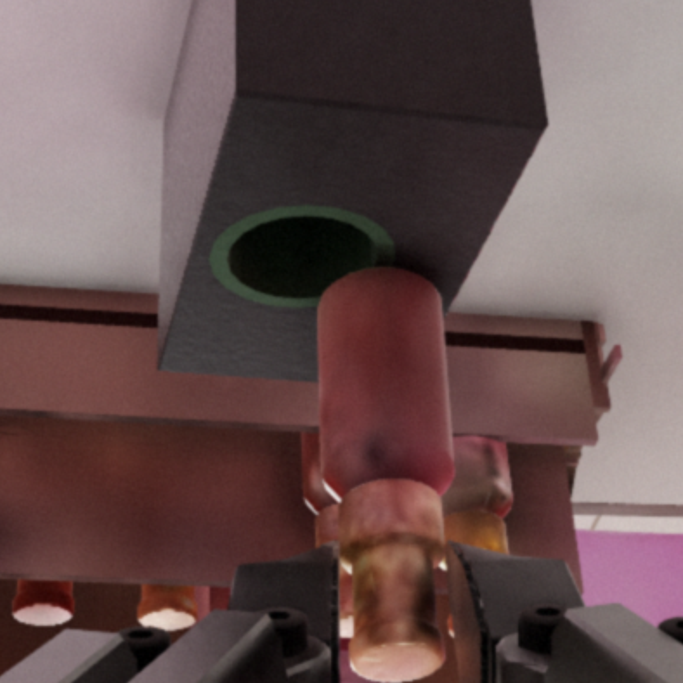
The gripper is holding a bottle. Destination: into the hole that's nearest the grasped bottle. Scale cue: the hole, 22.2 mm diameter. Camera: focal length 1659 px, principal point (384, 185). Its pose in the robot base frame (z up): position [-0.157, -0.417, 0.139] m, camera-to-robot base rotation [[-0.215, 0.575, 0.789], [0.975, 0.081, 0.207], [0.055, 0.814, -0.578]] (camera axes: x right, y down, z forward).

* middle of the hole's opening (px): (302, 258)
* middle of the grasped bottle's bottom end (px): (379, 298)
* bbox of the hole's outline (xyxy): [227, 216, 376, 298]
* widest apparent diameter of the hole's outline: 149 px
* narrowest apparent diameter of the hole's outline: 81 px
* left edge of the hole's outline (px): (226, 262)
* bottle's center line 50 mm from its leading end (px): (396, 607)
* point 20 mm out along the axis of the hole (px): (306, 378)
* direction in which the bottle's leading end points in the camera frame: [-0.05, -0.78, 0.62]
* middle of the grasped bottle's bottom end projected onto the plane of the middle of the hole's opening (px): (378, 288)

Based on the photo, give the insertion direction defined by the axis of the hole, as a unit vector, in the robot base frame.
[0.00, 0.00, -1.00]

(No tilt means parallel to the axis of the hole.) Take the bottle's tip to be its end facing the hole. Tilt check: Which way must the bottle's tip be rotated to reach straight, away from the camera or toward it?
The tip must be rotated 3° toward the camera.

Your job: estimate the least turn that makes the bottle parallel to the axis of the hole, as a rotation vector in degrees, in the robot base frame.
[-1, 3, 0]

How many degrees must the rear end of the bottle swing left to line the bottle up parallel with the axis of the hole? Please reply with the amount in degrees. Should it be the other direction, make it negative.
0

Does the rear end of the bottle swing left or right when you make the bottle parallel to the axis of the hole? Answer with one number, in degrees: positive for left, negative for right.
0

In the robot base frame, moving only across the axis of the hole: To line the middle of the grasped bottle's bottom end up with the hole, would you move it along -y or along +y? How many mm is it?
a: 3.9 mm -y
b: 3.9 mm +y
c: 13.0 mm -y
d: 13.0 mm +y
c

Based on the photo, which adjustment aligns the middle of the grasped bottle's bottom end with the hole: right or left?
left

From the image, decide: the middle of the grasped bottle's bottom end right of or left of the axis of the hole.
right

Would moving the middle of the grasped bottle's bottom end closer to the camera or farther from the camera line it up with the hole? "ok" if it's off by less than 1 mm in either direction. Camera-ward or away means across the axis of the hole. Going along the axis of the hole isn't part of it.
closer

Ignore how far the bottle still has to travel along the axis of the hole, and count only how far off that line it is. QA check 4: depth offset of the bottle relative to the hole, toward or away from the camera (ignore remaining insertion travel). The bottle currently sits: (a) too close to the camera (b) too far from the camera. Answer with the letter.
b

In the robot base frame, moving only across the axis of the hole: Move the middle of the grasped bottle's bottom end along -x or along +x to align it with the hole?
-x
